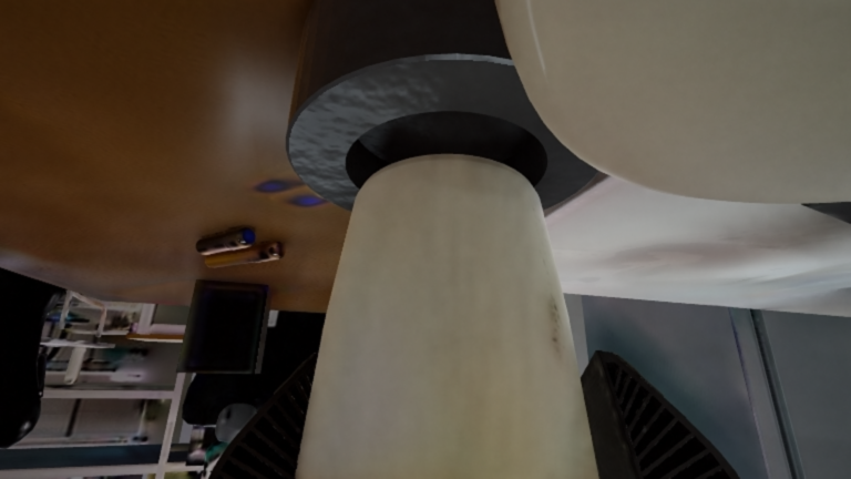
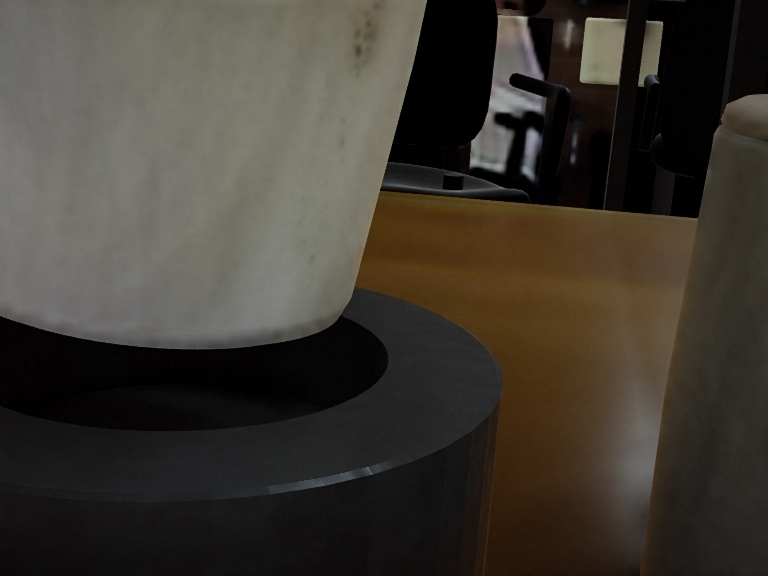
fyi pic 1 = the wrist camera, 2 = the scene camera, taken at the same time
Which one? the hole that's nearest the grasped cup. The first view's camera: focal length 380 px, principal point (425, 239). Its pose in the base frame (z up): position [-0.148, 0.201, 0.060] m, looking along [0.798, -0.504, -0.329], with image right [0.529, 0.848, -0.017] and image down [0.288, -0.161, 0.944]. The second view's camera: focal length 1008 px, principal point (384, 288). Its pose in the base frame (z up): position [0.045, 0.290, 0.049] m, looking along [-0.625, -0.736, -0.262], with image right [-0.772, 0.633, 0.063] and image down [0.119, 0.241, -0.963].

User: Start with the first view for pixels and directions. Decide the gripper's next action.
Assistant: Tilt the grasped cup's back end 5 degrees further from the camera, pivoting on its leading end. Shift the grasped cup 0.0046 m nearer to the camera. Then slide it straight in.
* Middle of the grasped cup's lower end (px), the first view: (446, 203)
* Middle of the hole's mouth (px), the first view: (445, 174)
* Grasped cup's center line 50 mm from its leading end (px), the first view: (445, 337)
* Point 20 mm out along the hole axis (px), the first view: (445, 224)
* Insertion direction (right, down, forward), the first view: [0.02, -0.94, 0.33]
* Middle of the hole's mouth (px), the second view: (179, 346)
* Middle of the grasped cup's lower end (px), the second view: (152, 293)
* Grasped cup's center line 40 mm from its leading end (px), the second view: (175, 58)
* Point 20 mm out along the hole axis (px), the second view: (180, 235)
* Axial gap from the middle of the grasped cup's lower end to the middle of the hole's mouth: 0.0098 m
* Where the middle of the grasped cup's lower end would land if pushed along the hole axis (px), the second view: (152, 347)
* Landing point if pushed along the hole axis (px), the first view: (446, 180)

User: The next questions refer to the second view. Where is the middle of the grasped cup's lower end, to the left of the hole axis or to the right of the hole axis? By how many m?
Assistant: Left, 0.0046 m

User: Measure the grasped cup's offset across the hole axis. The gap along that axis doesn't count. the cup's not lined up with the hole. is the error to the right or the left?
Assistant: to the left

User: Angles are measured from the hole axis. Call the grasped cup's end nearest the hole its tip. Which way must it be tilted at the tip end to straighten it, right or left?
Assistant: right

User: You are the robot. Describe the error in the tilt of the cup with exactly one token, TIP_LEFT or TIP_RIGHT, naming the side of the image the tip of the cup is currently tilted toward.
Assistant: TIP_LEFT
